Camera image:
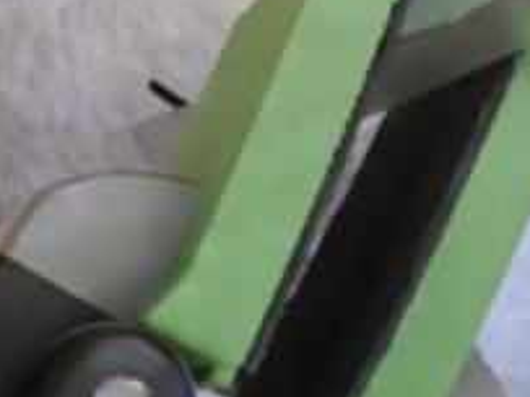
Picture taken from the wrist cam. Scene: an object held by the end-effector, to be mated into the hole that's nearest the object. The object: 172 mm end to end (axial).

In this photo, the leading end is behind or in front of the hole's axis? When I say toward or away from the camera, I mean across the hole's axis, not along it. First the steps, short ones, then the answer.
Leading end at (156, 159), hole at (186, 108)
Gap along the axis ≈ 3.1 mm
Pushed straight in, it lands at (149, 162)
Its miss has a component of 55.2 px toward the viewer
Scale that way ≈ 5.19 px/mm
Offset = 55.2 / 5.19 = 10.6 mm
Answer: In front
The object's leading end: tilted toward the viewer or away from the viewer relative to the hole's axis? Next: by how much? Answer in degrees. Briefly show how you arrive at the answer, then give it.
Leading end at (156, 159)
50 mm back along its center line: (264, 110)
If it were straight, that would be at (295, 102)
The difference has a component of 30.4 px toward the viewer
At about 6.81 px/mm, that's 30.4 / 6.81 = 4.5 mm
Its back end leans asin(4.5 / 50) = 5° that way, so its leading end points away from the viewer
Answer: Away, 5 deg
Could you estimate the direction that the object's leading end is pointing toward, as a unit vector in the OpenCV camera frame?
[-0.26, 0.30, 0.92]
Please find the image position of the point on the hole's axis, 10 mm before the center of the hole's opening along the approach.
(208, 97)
